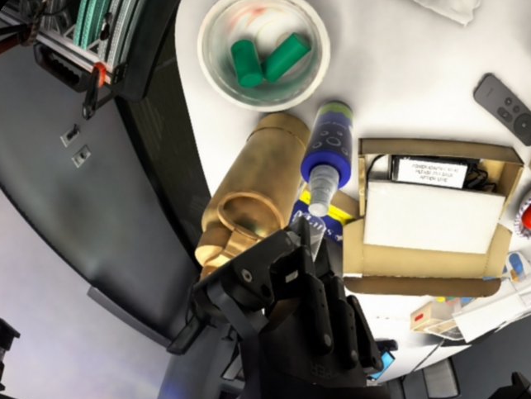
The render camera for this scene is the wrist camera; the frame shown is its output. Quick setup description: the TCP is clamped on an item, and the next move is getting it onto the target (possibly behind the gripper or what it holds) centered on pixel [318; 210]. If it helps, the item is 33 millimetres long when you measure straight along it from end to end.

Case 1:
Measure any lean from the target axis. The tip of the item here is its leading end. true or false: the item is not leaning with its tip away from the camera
false
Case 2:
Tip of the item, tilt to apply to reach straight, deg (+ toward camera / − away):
4°
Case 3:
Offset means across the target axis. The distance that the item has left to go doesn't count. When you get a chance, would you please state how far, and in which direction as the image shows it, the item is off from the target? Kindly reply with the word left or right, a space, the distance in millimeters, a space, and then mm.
left 5.1 mm
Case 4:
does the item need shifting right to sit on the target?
yes
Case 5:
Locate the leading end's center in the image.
(308,225)
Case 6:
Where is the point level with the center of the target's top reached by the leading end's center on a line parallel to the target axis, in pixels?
(312,210)
